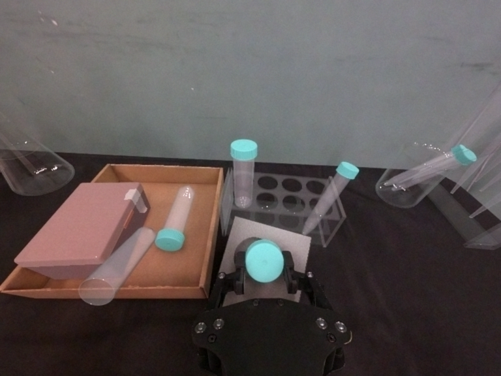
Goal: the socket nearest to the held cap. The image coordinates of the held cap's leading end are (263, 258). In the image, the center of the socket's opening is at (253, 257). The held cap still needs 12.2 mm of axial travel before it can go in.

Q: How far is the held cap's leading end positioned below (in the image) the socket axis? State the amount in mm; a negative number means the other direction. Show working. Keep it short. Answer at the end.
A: Leading end at (263, 258), socket at (253, 257)
Gap along the axis ≈ 12.2 mm
Pushed straight in, it lands at (262, 256)
Its miss has a component of 1.2 px toward the top of the picture
Scale that way ≈ 1.05 px/mm
Offset = 1.2 / 1.05 = 1.1 mm
Final answer: -1.1
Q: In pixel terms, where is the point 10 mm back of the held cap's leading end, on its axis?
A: (264, 261)
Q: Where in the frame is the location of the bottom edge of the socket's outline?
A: (253, 279)
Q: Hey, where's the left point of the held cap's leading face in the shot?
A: (245, 258)
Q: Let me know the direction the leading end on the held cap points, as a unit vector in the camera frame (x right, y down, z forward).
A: [0.00, 0.09, 1.00]
